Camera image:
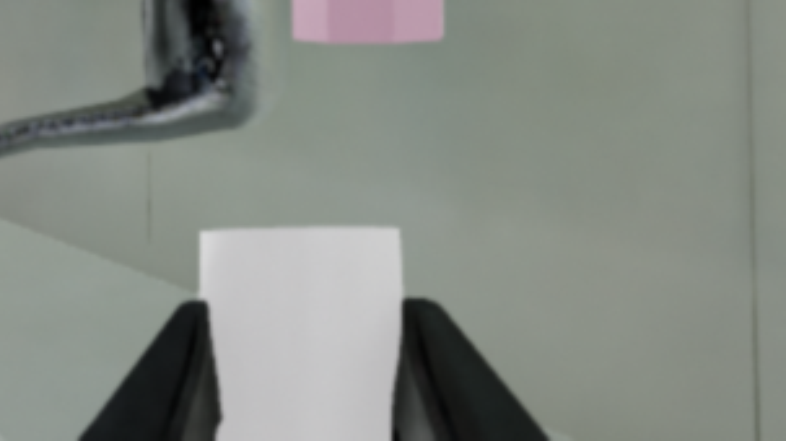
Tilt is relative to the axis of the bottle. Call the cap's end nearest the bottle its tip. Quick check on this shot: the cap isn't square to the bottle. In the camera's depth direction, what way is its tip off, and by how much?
Away from the camera, 18°
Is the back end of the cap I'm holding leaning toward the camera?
Yes.
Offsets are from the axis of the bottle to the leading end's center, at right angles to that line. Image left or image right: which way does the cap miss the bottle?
Image left
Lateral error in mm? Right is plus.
-8.7 mm
